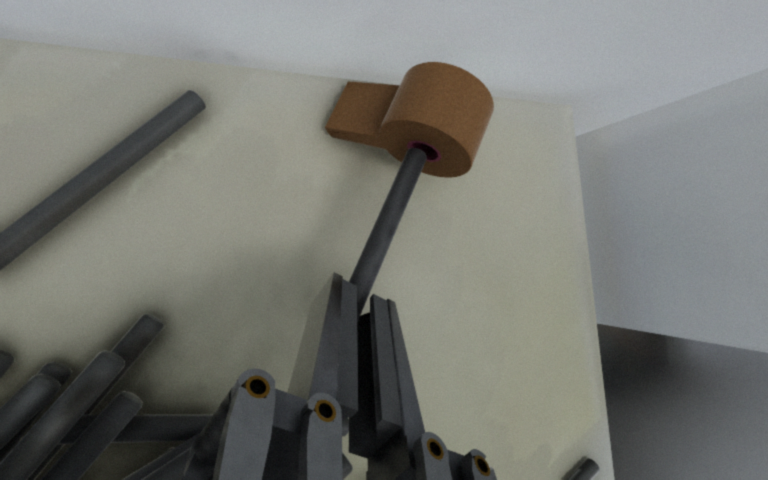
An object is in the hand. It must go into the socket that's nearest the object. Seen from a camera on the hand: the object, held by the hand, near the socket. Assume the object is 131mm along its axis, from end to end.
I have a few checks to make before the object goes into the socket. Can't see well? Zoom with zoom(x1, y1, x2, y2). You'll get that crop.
zoom(370, 90, 470, 190)
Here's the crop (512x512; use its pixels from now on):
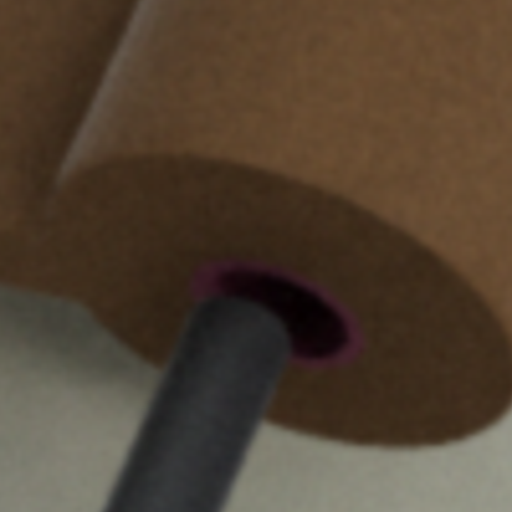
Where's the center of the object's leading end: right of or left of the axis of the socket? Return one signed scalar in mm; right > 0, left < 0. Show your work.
Leading end at [244, 321], socket at [276, 315]
Gap along the axis ≈ 1.9 mm
Pushed straight in, it lands at [251, 306]
Its miss has a component of 26.6 px left
Scale that way ≈ 9.83 px/mm
Offset = 26.6 / 9.83 = 2.7 mm
So: -2.7
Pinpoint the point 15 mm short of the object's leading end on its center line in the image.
[191, 444]
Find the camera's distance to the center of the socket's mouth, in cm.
19.7 cm
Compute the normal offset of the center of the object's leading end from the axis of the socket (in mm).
2.7
